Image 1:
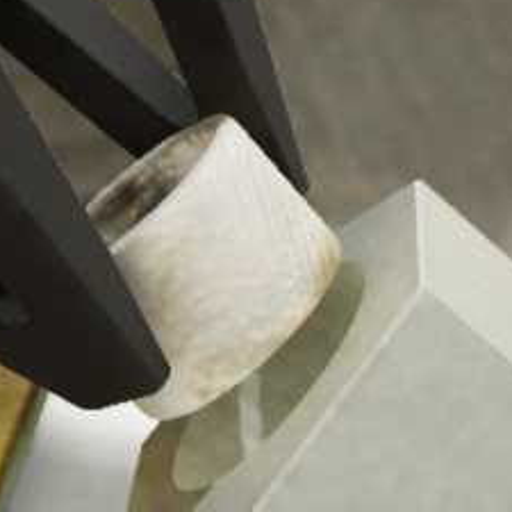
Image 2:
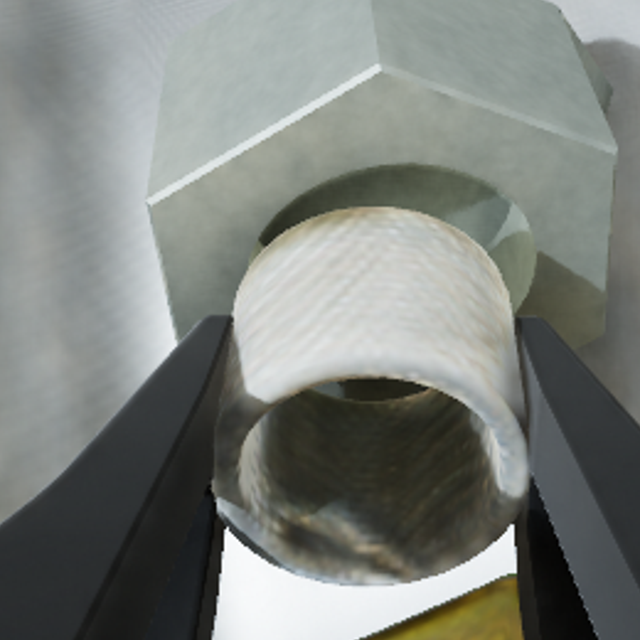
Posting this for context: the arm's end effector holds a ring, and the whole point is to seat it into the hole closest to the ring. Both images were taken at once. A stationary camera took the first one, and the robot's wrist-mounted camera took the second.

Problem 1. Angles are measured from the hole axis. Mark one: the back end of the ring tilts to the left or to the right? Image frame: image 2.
left
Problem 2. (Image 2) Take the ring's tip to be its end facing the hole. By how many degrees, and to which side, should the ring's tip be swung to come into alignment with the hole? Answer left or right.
5 degrees, left
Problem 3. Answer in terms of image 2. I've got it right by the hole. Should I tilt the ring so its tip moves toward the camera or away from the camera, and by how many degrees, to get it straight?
Tip toward the camera, 6°
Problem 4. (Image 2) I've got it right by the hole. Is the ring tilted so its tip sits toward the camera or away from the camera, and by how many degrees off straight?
Tip away from the camera, 6°
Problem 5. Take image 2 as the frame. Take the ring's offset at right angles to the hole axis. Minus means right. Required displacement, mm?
-3 mm
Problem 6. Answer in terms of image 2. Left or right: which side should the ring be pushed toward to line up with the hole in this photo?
right
